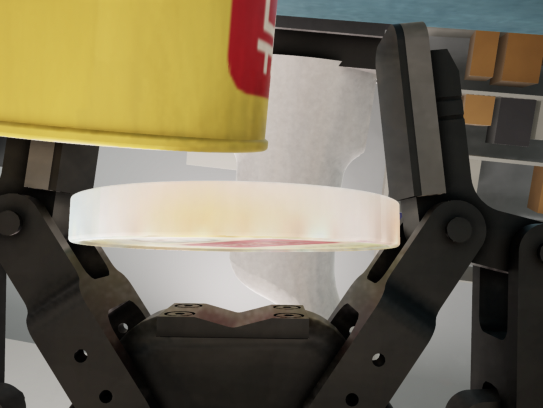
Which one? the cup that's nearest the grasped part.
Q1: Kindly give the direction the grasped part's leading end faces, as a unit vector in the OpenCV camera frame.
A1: [0.01, -0.99, 0.12]

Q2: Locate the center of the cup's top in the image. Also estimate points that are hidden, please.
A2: (114, 136)

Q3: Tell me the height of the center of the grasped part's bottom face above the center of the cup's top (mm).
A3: 13 mm

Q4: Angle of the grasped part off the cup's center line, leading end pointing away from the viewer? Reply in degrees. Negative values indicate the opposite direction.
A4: 16.5

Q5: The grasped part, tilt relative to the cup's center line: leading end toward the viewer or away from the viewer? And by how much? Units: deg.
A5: Away, 16.5°

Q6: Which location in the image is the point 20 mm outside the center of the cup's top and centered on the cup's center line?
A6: (110, 225)

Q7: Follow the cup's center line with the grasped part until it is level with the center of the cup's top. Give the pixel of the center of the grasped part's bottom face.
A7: (243, 148)

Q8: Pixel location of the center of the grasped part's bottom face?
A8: (238, 206)

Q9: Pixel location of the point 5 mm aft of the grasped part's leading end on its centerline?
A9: (237, 228)

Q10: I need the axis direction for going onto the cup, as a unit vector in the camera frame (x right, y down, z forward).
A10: [0.09, -0.98, -0.15]
